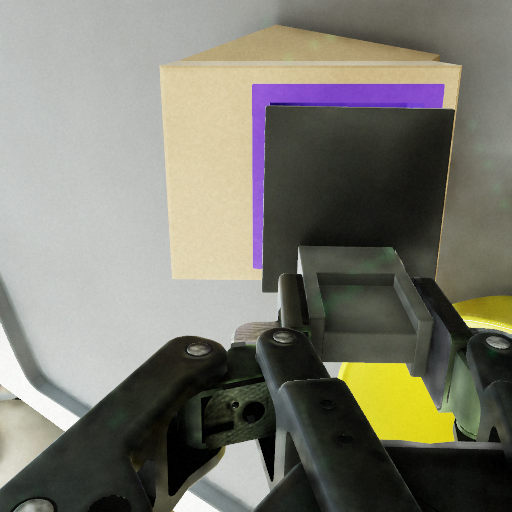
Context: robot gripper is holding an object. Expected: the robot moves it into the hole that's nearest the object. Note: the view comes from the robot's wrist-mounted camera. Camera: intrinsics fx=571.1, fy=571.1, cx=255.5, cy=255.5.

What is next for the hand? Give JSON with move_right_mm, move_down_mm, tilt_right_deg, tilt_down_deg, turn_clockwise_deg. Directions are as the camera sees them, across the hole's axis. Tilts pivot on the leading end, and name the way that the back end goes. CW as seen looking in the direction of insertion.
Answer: {"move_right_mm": 2.4, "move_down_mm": 5.3, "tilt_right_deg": -1, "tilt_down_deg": -2, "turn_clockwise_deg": -1}
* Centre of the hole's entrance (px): (342, 182)
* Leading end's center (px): (351, 201)
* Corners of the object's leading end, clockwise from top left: (265, 105), (452, 108), (427, 285), (261, 282)
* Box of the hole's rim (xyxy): [268, 102, 425, 256]
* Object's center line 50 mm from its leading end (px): (380, 260)
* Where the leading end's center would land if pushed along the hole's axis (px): (337, 170)
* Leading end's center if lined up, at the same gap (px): (357, 216)
